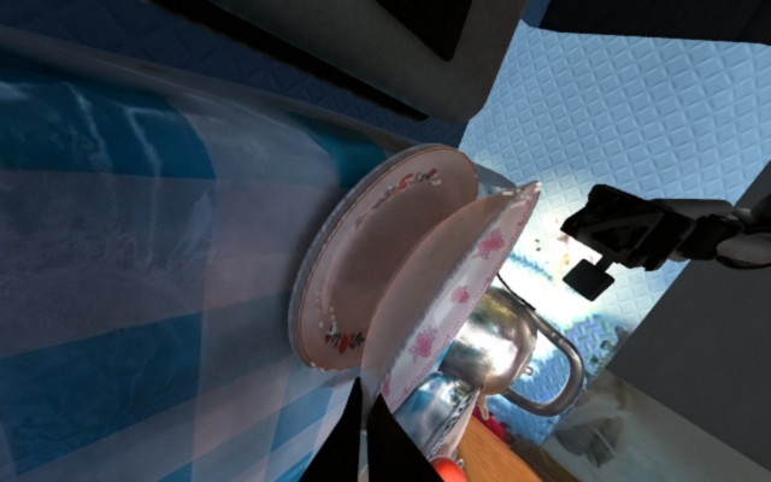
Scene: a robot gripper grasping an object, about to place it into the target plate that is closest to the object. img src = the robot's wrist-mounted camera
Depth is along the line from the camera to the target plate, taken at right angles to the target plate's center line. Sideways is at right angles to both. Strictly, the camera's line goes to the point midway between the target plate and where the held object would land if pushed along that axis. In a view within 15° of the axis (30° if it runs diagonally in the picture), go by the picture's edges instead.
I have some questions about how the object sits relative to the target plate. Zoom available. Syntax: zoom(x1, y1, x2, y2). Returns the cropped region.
zoom(170, 50, 570, 450)
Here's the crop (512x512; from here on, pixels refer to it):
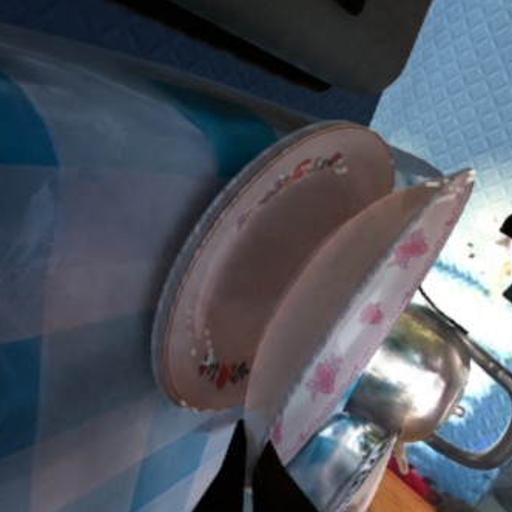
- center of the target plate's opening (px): (301, 286)
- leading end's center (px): (319, 294)
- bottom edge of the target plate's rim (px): (218, 407)
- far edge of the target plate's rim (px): (340, 312)
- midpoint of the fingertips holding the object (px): (249, 429)
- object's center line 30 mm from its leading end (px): (366, 328)
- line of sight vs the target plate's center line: 64°
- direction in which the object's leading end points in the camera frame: [-0.74, -0.51, 0.44]
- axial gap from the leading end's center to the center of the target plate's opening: 10.3 mm
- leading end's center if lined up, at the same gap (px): (315, 296)
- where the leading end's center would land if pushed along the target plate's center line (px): (305, 285)

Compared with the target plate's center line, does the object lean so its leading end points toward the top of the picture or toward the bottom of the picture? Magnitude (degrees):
up, 1°

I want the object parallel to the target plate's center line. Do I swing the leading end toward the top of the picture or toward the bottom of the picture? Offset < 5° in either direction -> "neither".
neither

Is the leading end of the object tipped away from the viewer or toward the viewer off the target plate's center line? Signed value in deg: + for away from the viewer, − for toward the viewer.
-7

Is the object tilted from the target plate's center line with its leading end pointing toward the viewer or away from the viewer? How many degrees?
toward, 7°
